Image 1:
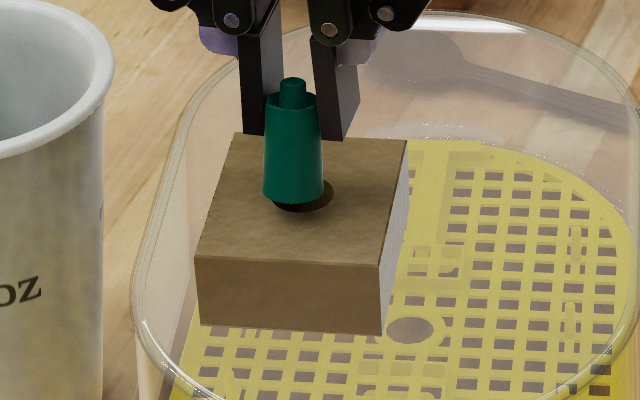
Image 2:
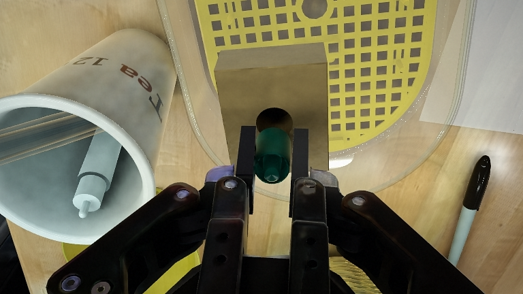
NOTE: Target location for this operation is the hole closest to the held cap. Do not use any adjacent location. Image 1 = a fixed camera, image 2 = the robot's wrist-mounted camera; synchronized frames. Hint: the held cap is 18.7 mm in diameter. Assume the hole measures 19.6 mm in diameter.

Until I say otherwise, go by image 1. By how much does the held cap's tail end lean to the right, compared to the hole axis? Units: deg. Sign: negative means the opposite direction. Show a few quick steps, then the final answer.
Leading end at x=292, y=191
30 mm back along its center line: x=293, y=100
If it were straight, that would be at x=287, y=109
The difference has a component of 6.6 px to the right
At about 3.34 px/mm, that's 6.6 / 3.34 = 2.0 mm
Its tail end leans asin(2.0 / 30) = 4° that way, so its leading end points to the left
=> 4
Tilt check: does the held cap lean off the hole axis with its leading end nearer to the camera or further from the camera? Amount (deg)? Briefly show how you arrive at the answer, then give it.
Leading end at x=292, y=191
30 mm back along its center line: x=293, y=100
If it were straight, that would be at x=287, y=109
The difference has a component of 10.7 px further from the camera
At about 1.85 px/mm, that's 10.7 / 1.85 = 5.8 mm
Its tail end leans asin(5.8 / 30) = 11° that way, so its leading end points nearer to the camera
=> nearer, 11 degrees
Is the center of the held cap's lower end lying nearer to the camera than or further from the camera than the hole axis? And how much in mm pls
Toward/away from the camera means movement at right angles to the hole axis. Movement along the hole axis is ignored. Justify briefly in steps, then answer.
Image 1: leading end at x=292, y=191, hole at x=302, y=193
Image 2: leading end at x=273, y=143, hole at x=274, y=123
Let g be the gap along the axis, d the offset away from image 1's camera, and s the offset to the right in image 1
s ≈ -2.8 mm
In image 1 it looks 1.1 mm out along the axis: 0.81 g + 0.58 d = 1.1
In image 2 it looks 10.8 mm out along the axis: 0.53 g - 0.8 d - 0.27 s = 10.8
Solving: g = 7.0 mm, d = -7.9 mm
=> nearer, 7.9 mm
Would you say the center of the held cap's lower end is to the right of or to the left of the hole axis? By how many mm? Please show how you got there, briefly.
Leading end at x=292, y=191, hole at x=302, y=193
Gap along the axis ≈ 6.9 mm
Pushed straight in, it lands at x=294, y=209
Its miss has a component of 9.2 px to the left
Scale that way ≈ 3.24 px/mm
Offset = 9.2 / 3.24 = 2.8 mm
=> left, 2.8 mm
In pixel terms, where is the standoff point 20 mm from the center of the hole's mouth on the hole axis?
x=298, y=140
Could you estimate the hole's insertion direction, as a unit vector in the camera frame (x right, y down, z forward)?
[0.05, 0.81, 0.58]
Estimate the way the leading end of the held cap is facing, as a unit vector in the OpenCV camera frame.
[-0.01, 0.91, 0.42]
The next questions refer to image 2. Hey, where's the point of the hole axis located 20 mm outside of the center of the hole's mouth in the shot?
x=273, y=144
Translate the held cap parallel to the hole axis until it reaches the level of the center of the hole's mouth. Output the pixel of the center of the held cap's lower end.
x=273, y=136
